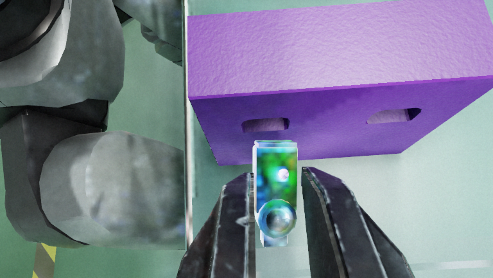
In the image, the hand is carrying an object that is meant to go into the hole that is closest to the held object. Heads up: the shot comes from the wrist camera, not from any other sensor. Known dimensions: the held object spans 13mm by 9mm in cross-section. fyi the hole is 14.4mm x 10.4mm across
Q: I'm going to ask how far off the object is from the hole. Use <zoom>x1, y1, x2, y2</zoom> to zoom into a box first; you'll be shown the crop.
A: <zoom>200, 98, 380, 278</zoom>
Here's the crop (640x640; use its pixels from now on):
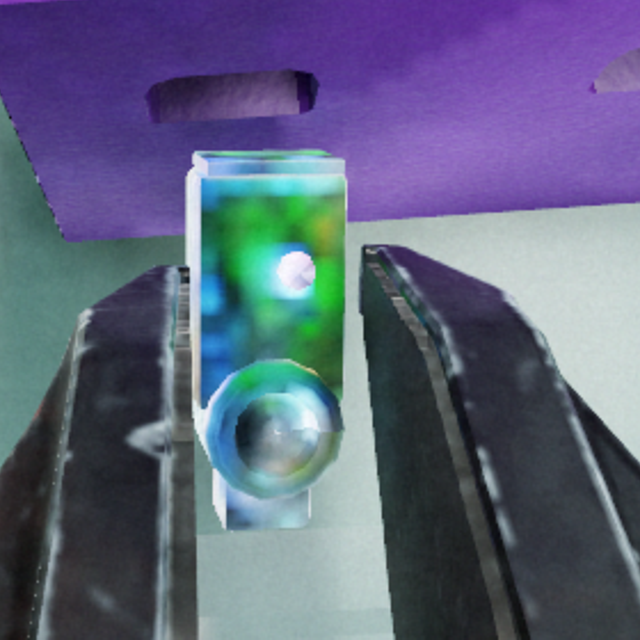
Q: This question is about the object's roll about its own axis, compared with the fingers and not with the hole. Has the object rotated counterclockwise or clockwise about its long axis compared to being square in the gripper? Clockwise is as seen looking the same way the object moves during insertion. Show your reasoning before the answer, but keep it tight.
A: Across its leading end, its midline runs from [195, 156] to [337, 153]
Square in the fingers, that would run from [194, 154] to [339, 155]
So it's rolled about 8° clockwise
Answer: Clockwise
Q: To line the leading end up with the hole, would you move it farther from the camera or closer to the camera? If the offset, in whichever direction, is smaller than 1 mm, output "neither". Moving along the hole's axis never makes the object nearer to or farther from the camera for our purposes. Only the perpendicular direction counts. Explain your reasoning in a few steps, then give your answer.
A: Leading end at [266, 154], hole at [231, 97]
Gap along the axis ≈ 4.0 mm
Pushed straight in, it lands at [262, 111]
Its miss has a component of 17.0 px farther from the camera
Scale that way ≈ 4.16 px/mm
Offset = 17.0 / 4.16 = 4.1 mm
Answer: Closer
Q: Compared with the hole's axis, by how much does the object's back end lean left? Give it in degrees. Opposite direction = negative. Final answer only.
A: 5
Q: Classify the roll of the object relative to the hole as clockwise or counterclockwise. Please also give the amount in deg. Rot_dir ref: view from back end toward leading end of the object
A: Clockwise, 8°
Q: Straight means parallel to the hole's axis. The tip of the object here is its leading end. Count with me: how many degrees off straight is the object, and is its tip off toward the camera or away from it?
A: 24 degrees, toward the camera.
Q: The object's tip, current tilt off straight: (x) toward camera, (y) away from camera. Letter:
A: x
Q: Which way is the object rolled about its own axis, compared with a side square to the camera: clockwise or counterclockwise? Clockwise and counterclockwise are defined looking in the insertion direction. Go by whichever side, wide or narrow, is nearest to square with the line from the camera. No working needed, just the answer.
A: Clockwise
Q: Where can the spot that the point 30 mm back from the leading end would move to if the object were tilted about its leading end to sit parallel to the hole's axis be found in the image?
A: [301, 521]
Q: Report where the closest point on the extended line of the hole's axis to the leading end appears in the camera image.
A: [235, 142]
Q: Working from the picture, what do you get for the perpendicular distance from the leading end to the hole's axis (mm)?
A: 4.8 mm
